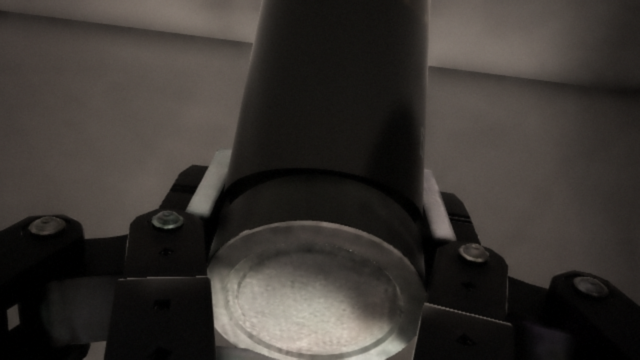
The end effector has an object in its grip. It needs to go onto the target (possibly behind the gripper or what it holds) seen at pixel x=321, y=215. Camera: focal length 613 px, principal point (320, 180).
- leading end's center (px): (317, 255)
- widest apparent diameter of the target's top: 199 px
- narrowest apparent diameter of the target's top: 79 px
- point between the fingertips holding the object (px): (323, 191)
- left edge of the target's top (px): (221, 202)
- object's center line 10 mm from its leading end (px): (313, 294)
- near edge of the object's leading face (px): (328, 174)
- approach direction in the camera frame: [0.12, -0.89, 0.45]
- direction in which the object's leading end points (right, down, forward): [0.08, -0.63, 0.78]
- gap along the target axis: 0.88 cm
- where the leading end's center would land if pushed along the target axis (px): (323, 214)
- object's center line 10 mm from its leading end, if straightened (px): (311, 305)
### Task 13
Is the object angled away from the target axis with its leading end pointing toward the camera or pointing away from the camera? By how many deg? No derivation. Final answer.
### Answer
away, 24 degrees
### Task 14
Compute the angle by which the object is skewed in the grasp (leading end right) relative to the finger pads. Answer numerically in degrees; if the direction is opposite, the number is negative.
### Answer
1
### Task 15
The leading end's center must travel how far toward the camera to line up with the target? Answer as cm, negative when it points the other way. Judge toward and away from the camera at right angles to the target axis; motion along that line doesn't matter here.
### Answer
-0.05
